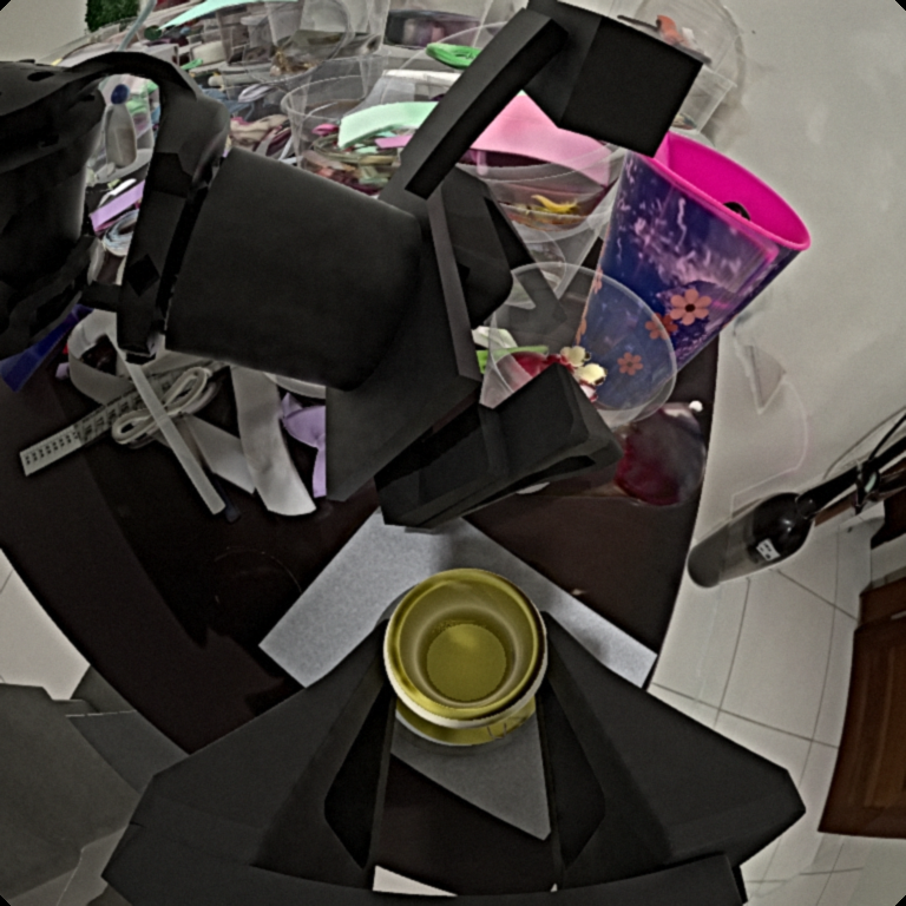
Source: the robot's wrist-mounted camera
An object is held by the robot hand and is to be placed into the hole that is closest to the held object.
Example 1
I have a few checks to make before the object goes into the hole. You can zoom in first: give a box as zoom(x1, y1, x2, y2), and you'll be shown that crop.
zoom(280, 390, 670, 780)
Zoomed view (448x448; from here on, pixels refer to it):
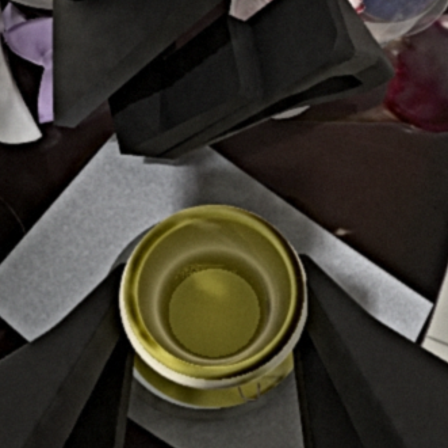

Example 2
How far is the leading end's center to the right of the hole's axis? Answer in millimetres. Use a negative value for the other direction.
+0.5

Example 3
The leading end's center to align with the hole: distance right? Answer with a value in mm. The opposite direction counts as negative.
-0.5

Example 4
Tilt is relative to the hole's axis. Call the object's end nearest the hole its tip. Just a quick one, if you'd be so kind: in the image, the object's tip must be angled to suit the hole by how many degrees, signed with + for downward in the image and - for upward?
-4°
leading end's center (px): (214, 313)
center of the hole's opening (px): (209, 316)
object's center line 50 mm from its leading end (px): (211, 298)
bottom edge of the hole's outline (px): (209, 408)
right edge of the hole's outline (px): (300, 313)
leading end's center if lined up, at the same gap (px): (212, 316)
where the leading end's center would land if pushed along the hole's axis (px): (211, 313)
